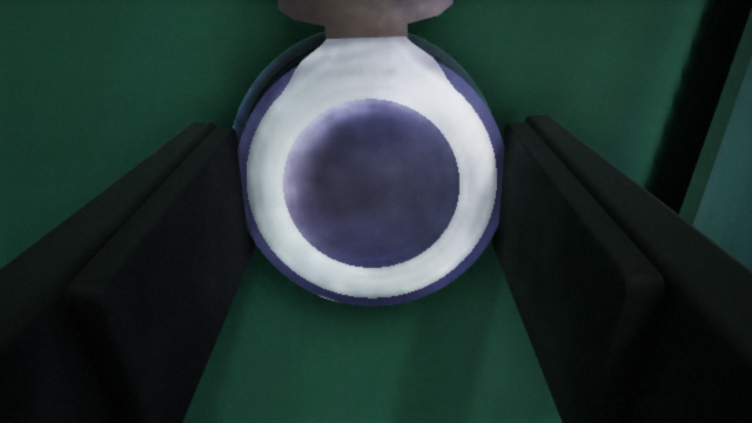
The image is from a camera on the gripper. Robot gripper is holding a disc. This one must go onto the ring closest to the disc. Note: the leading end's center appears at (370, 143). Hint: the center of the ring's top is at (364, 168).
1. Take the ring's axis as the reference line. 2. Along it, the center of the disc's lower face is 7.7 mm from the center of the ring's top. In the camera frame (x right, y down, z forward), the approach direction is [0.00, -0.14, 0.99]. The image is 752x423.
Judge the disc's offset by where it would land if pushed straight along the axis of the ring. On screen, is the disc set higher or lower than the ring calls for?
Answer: higher
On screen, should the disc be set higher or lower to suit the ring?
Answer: lower
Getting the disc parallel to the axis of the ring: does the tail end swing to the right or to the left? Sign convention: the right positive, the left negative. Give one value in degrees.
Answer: 1
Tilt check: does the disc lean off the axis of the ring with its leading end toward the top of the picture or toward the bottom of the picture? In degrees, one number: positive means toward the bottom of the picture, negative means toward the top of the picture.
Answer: -12
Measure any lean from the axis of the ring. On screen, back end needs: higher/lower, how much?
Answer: Higher, 12°
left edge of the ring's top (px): (225, 168)
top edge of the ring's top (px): (363, 23)
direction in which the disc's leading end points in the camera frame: [0.01, -0.35, 0.94]
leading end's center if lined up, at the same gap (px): (362, 170)
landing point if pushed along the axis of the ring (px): (370, 143)
